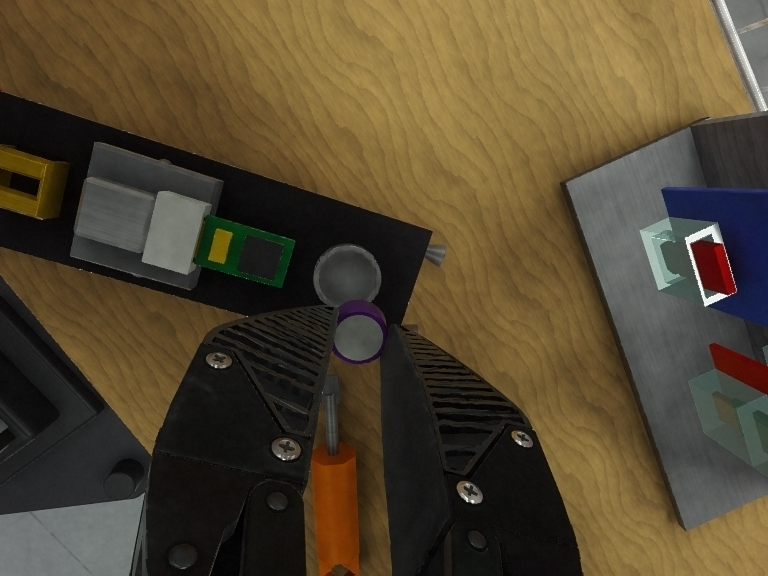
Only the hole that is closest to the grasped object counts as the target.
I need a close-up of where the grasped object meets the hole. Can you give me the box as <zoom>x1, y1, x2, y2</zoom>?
<zoom>220, 190, 460, 430</zoom>
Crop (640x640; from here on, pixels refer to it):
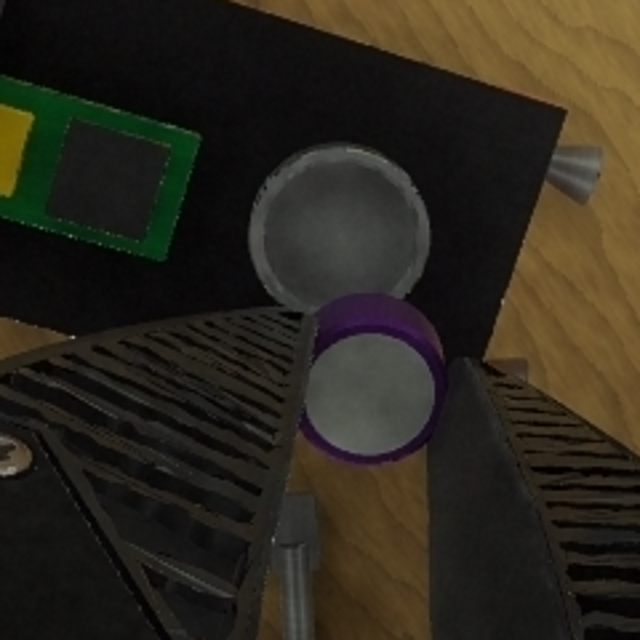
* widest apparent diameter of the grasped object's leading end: 152 px
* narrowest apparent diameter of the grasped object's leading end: 141 px
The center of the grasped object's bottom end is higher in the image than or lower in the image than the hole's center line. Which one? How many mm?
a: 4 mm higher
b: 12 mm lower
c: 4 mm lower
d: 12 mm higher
b
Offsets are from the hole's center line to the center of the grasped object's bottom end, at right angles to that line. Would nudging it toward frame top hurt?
No
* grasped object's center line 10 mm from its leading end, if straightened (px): (371, 387)
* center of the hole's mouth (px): (339, 238)
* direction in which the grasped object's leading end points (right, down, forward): [-0.08, -0.29, 0.95]
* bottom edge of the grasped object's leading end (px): (367, 432)
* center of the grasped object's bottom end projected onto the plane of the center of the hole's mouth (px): (361, 331)
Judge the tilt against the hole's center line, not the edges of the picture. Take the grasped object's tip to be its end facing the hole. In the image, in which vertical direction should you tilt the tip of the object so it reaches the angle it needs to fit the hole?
Down
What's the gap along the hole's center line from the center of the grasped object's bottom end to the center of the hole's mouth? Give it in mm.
Hard to tell when looking along the axis: about 0 to 19 mm. A look from the side would settle it.
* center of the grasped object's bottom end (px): (367, 362)
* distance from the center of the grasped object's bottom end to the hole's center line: 13 mm
